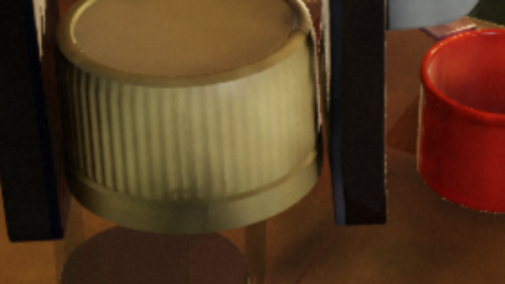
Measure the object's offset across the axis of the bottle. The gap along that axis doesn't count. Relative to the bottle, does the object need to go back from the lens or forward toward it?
Forward toward the lens, 2 mm.
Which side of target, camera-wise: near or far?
Far.
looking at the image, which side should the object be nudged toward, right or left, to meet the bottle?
left
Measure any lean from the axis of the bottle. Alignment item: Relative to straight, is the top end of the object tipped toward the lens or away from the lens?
The top end is tipped 4° away from the lens.
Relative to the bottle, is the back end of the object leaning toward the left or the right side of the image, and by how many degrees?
Toward the left side, 3 degrees
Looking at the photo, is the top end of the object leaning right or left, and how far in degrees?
Left, 3°
